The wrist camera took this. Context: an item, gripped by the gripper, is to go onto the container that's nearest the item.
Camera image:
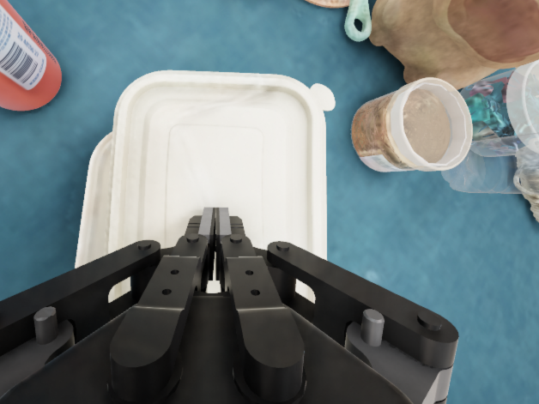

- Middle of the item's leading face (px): (220, 221)
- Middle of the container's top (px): (185, 269)
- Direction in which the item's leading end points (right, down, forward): [-0.02, 0.10, 1.00]
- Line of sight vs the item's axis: 7.6 deg
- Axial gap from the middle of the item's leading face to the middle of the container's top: 22.8 mm
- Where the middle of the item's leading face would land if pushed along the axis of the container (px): (212, 217)

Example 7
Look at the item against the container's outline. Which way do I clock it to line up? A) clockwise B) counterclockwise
A

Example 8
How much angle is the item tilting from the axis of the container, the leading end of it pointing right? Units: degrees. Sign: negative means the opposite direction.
+13.9

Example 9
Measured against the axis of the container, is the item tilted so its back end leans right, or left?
Left

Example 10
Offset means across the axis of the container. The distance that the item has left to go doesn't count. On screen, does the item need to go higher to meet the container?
No

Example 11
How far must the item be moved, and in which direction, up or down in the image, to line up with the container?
32.9 mm down

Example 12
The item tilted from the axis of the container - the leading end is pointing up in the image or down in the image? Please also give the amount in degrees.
Up, 0.2 deg

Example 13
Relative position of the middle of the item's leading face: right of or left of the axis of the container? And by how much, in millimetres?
Right, 18.0 mm

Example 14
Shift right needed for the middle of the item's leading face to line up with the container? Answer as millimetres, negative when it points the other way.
-18.0
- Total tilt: 13.9 deg
